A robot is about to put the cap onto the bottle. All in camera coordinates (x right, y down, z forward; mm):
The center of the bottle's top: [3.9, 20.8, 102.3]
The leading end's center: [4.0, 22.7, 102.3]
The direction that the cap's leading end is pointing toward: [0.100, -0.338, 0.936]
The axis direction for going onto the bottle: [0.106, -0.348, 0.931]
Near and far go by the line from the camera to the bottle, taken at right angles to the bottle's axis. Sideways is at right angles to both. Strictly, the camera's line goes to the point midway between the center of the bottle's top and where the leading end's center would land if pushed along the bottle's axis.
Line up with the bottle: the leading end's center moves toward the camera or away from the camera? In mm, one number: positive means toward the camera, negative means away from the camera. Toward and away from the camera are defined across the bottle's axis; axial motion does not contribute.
2
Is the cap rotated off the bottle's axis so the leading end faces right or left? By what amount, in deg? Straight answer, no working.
Left, 0.2°
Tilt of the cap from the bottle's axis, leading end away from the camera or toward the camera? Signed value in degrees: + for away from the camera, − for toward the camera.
0.7
